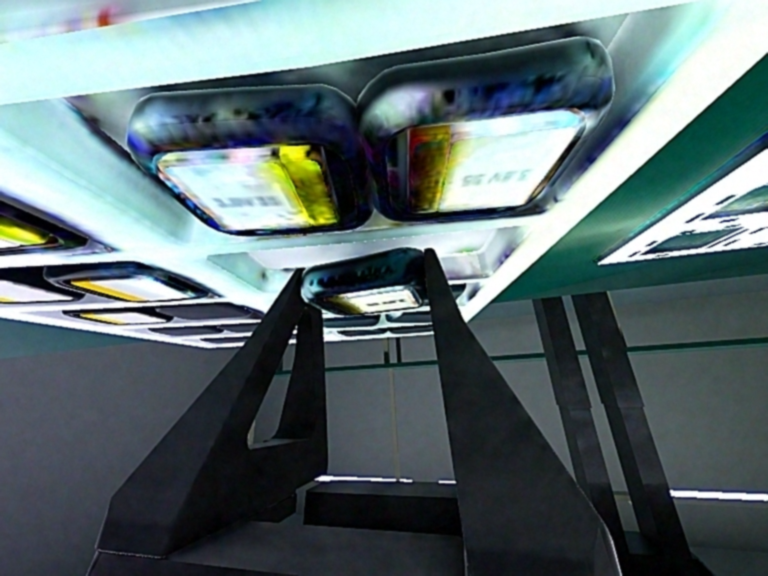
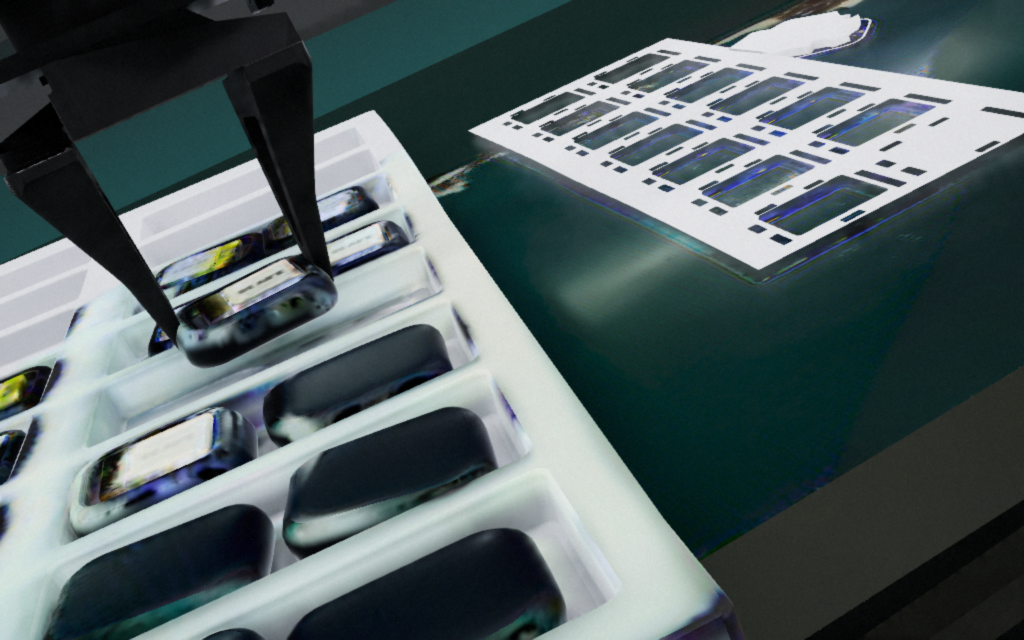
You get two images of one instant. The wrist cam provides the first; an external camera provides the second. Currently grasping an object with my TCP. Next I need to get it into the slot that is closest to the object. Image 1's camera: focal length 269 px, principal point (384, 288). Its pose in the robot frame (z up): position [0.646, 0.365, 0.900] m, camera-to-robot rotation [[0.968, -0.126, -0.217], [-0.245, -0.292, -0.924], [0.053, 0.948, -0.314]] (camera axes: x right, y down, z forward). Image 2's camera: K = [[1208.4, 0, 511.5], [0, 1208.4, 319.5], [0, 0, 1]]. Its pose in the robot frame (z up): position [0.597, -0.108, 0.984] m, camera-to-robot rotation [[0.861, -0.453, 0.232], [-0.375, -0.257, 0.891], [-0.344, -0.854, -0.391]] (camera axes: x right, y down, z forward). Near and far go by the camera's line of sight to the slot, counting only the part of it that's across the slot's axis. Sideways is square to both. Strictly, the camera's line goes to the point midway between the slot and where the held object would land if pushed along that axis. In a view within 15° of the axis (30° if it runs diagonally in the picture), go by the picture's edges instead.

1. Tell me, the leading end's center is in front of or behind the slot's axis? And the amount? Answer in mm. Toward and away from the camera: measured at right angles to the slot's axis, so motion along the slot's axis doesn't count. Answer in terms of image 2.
3.5 mm behind
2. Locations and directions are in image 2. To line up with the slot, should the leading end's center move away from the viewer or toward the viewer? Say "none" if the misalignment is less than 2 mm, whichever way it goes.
Toward
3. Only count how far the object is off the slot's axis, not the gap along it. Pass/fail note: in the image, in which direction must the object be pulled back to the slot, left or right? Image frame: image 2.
Left
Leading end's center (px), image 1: (369, 272)
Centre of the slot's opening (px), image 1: (368, 268)
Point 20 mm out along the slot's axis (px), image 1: (370, 314)
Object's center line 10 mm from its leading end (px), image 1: (370, 295)
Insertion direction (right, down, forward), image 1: [-0.05, -0.95, 0.31]
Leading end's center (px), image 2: (261, 327)
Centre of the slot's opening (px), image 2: (263, 341)
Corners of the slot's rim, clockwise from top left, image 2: (96, 388), (419, 246), (446, 289), (83, 450)
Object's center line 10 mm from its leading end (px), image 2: (248, 300)
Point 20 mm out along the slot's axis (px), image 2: (236, 286)
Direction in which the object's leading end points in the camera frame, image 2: [0.34, 0.86, 0.38]
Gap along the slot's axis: 3.3 mm
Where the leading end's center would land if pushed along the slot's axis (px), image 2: (265, 336)
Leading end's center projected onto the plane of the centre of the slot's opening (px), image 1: (369, 265)
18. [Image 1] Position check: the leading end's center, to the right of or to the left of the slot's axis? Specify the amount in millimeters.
0.4 mm right
